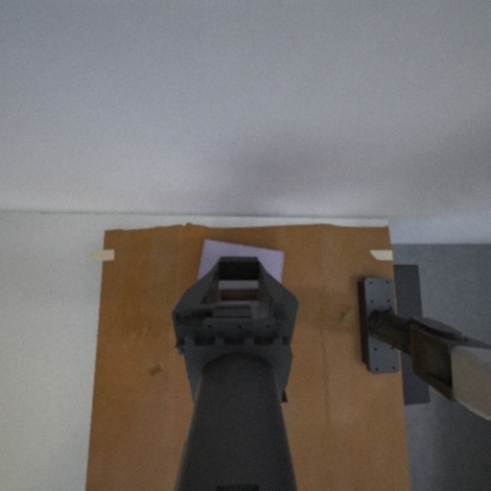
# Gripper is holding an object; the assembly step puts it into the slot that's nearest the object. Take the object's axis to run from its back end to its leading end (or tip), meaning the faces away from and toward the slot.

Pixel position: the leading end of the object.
(238, 277)
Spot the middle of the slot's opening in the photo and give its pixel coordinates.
(239, 294)
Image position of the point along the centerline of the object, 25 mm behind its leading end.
(239, 259)
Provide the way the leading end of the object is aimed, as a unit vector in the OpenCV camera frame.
[-0.03, 0.95, 0.30]
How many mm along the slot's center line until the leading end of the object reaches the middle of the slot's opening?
22.9 mm
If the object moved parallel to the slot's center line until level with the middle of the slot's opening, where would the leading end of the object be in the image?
(238, 291)
